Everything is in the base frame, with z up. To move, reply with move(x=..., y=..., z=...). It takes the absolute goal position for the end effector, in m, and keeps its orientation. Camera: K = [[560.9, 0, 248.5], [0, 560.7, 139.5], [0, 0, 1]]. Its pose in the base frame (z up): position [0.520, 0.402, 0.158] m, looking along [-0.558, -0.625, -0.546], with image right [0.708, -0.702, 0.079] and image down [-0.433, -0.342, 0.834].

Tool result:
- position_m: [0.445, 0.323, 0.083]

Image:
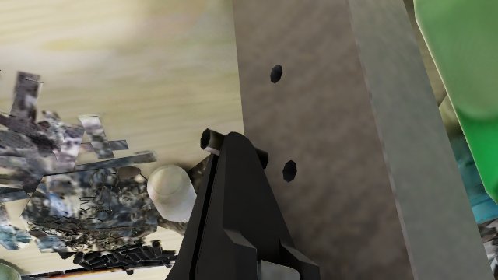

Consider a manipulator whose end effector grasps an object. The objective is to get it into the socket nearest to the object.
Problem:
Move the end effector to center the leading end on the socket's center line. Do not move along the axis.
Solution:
move(x=0.443, y=0.323, z=0.081)
